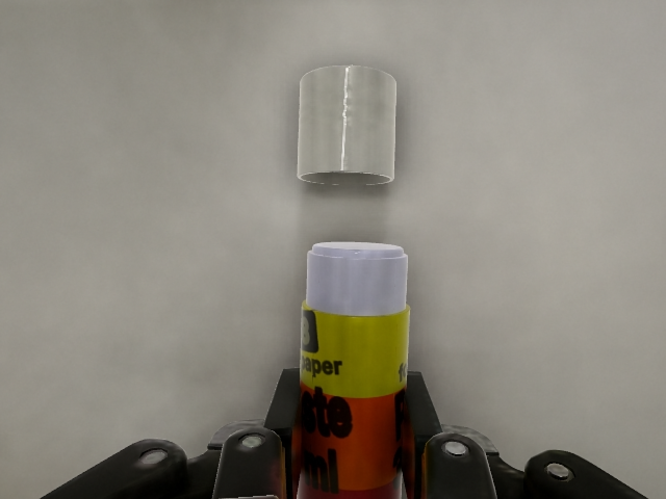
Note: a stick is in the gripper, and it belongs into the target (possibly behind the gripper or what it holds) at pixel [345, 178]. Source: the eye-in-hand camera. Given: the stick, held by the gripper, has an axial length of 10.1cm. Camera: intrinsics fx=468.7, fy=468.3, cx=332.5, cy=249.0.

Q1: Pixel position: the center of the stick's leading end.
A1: (357, 245)
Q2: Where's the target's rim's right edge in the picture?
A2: (390, 180)
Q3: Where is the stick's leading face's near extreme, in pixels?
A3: (358, 249)
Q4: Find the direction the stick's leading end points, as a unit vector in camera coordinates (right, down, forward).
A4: [0.03, -0.99, -0.10]
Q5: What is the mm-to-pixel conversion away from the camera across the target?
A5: 0.5
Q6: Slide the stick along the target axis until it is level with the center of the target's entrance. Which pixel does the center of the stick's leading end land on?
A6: (360, 170)
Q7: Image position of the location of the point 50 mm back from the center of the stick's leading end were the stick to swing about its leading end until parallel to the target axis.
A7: (352, 431)
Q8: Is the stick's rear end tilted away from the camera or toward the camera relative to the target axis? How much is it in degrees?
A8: away, 5°
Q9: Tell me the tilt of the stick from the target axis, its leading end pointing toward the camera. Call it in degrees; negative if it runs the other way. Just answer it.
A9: 5
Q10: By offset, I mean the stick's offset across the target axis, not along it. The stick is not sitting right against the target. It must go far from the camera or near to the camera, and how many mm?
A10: Far from the camera, by 15.7 mm.
